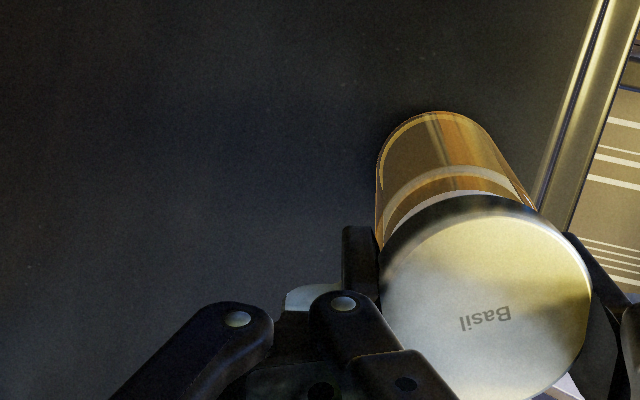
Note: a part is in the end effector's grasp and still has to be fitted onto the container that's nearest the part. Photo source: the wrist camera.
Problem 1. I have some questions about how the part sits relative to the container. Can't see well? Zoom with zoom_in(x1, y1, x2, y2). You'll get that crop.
zoom_in(250, 10, 640, 400)
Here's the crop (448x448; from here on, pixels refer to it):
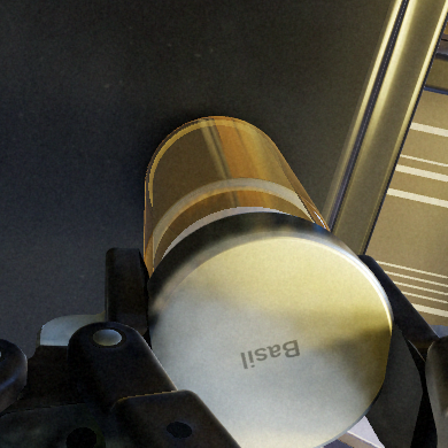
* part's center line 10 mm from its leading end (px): (265, 345)
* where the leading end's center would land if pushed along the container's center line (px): (238, 265)
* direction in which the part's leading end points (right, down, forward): [0.00, -0.29, 0.96]
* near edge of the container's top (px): (215, 187)
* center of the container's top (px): (240, 273)

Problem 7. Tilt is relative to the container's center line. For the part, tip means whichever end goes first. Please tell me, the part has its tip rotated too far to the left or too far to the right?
Too far to the left.

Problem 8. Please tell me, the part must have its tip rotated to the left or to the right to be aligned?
To the right.
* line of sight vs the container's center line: 24°
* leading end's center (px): (254, 322)

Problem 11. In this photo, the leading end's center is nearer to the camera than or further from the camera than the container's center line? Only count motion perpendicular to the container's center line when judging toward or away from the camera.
nearer
